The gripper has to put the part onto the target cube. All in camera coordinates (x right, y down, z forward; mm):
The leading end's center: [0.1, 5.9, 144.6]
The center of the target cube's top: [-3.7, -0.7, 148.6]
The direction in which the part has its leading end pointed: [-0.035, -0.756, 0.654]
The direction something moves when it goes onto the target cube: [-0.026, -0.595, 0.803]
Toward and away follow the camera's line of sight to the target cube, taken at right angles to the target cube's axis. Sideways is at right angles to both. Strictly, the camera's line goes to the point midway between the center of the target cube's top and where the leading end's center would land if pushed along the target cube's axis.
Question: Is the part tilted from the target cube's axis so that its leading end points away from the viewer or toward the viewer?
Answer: toward
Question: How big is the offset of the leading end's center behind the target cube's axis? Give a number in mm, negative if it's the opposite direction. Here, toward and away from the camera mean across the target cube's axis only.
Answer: 3.0
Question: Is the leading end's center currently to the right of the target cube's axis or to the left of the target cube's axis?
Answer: right
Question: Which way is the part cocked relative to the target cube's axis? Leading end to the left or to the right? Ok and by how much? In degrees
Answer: 0°
